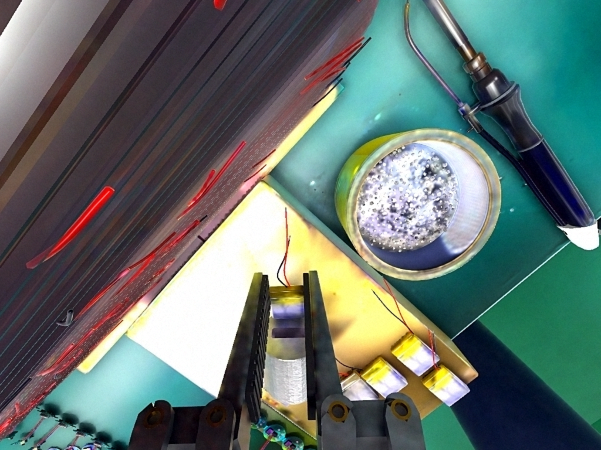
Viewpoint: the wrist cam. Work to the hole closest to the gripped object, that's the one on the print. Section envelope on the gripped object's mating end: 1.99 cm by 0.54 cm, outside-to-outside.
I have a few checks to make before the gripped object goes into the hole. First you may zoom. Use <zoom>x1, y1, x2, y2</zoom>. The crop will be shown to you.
<zoom>180, 210, 340, 370</zoom>
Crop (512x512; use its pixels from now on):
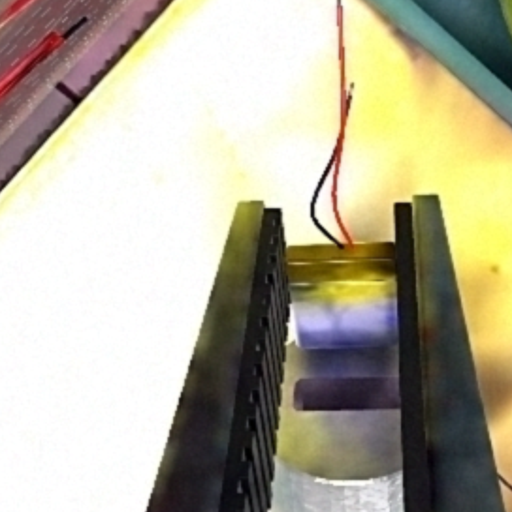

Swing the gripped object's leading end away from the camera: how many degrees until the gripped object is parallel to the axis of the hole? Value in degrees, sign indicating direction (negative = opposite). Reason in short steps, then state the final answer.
If it were straight, the gripped object would be seen about 46° from end-on
It's seen about 29° from end-on
Its tail end leans 46 - 29 = 17° towards the camera, so its leading end points away from the camera
Final answer: -17

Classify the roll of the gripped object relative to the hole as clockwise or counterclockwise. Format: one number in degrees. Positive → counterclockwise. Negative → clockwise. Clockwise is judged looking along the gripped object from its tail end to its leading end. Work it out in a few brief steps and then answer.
Across its leading end, its midline runs from (297, 338) to (401, 334)
Matched to the hole, that would run from (297, 337) to (401, 335)
So it's rolled about 1° counterclockwise
Final answer: +1

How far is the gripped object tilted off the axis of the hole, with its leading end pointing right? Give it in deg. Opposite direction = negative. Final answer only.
+1

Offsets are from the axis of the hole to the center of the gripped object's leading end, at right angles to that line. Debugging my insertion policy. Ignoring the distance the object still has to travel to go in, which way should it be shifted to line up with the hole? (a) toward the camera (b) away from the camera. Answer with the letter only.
a

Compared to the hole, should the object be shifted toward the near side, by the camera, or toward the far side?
Toward the near side, 12.4 mm.

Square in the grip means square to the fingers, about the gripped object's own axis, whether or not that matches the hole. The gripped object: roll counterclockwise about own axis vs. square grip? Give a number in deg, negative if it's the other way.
0
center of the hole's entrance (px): (354, 393)
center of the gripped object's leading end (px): (349, 336)
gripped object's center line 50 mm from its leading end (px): (332, 173)
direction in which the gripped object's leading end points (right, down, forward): [0.02, 0.72, 0.69]
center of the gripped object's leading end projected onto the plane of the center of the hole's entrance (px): (349, 343)
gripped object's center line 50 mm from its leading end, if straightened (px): (336, 111)
